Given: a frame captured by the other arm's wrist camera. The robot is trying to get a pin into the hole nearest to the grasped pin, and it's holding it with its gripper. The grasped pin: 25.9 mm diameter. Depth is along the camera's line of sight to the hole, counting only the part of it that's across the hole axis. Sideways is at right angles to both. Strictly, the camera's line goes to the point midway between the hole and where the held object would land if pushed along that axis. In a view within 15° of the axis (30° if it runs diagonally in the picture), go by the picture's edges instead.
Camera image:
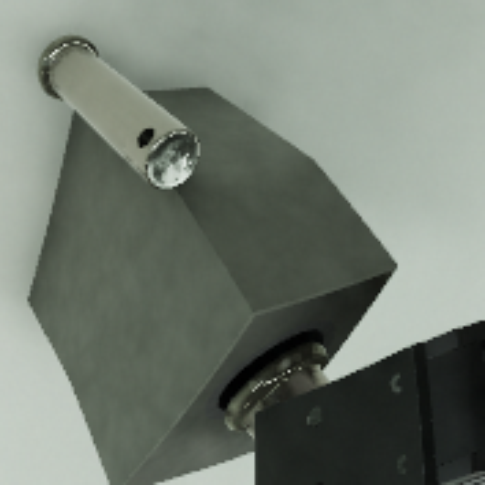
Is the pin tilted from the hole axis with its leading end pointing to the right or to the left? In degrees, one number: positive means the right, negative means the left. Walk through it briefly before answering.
Leading end at (271, 380)
10 mm back along its center line: (293, 413)
If it were straight, that would be at (290, 415)
The difference has a component of 3.4 px to the right
At about 4.9 px/mm, that's 3.4 / 4.9 = 0.7 mm
Its rear end leans asin(0.7 / 10) = 4° that way, so its leading end points to the left
So: -4
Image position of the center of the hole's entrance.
(271, 372)
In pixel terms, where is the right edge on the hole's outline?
(323, 334)
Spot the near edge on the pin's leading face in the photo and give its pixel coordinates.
(263, 365)
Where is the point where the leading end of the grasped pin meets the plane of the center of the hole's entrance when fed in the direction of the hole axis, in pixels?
(268, 375)
